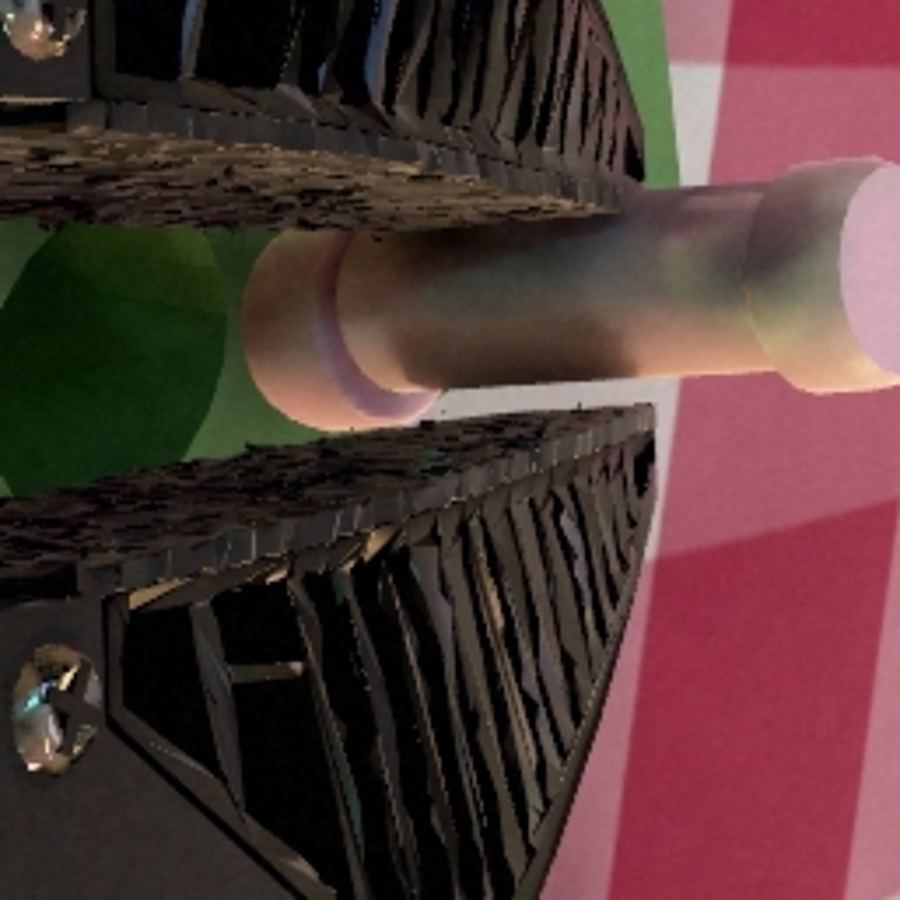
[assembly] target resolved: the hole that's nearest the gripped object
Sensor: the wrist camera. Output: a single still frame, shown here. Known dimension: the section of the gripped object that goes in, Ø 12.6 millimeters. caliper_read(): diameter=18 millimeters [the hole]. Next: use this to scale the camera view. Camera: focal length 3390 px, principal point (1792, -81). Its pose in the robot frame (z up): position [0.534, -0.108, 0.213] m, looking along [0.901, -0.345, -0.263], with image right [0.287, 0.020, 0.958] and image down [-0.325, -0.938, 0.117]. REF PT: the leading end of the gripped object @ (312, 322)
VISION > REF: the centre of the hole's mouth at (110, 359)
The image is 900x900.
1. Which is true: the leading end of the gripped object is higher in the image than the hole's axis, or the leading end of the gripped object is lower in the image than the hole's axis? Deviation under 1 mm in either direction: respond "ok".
higher
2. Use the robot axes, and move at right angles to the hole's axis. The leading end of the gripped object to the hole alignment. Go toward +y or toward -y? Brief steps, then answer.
Move toward the bottom of the picture ≈ 3.9 mm, along [-0.54, -0.84, 0.00]
Move away from the viewer ≈ -10.6 mm, along [0.84, -0.54, 0.00]
y: 3.9 × -0.84 + -10.6 × -0.54 = 2.4 mm
=> +y
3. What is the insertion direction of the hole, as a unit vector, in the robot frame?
[0.00, 0.00, -1.00]
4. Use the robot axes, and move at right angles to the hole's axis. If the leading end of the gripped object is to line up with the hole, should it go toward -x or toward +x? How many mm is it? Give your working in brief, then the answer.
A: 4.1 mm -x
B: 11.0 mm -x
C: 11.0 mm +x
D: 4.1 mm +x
Move toward the bottom of the picture ≈ 3.9 mm, along [-0.54, -0.84, 0.00]
Move away from the viewer ≈ -10.6 mm, along [0.84, -0.54, 0.00]
x: 3.9 × -0.54 + -10.6 × 0.84 = -11.0 mm
=> B
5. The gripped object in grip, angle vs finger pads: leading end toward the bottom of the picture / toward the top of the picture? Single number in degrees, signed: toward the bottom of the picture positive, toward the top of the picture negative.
0
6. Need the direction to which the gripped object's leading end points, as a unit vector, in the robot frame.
[-0.03, -0.22, -0.97]
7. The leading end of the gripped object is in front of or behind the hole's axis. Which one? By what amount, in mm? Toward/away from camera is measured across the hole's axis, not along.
10.6 mm behind
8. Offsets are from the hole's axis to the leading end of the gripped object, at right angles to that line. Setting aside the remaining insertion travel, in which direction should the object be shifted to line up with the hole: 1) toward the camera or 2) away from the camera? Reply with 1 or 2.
1
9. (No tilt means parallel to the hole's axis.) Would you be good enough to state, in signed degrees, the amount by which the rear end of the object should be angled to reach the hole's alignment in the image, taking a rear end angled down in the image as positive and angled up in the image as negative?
+12°
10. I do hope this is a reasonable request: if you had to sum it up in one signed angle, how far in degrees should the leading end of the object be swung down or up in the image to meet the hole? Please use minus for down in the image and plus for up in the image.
+12°
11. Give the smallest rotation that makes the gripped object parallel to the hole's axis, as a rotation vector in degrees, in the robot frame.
[13, -2, 0]
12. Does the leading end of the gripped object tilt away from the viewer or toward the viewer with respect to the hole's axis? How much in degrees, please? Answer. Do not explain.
6° away
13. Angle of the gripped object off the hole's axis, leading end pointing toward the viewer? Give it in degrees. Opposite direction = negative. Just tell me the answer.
-6
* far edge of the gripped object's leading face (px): (388, 335)
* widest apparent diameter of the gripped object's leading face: 219 px
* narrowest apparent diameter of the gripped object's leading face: 156 px
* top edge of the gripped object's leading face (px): (322, 215)
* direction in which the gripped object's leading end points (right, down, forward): [-0.95, 0.10, 0.31]
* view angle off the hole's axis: 50°
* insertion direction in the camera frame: [-0.96, -0.12, 0.26]
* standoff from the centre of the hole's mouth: 3.8 mm
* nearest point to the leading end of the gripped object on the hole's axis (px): (168, 369)
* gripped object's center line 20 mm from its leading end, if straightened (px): (612, 375)
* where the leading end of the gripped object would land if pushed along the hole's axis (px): (256, 313)
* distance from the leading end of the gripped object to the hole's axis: 11.3 mm
